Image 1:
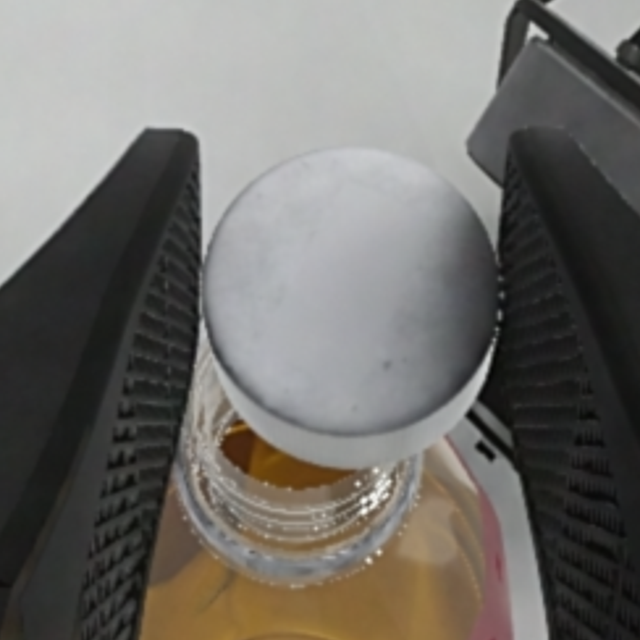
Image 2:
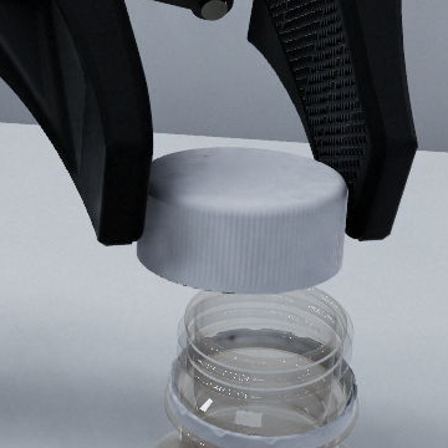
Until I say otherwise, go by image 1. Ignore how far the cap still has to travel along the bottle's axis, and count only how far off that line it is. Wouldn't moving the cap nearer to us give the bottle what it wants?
Yes
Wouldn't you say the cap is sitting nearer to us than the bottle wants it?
No
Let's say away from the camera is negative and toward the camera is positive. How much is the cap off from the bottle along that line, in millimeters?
-2.4 mm
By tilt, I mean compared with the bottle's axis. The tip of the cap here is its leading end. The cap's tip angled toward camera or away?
away
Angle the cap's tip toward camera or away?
toward
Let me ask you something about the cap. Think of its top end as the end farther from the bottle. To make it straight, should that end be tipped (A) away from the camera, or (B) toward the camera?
A
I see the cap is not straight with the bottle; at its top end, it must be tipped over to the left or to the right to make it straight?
It must be tipped to the right.
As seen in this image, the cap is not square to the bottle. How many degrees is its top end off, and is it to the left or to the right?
3 degrees, to the left
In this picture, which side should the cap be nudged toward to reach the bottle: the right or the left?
It should be nudged toward the left.
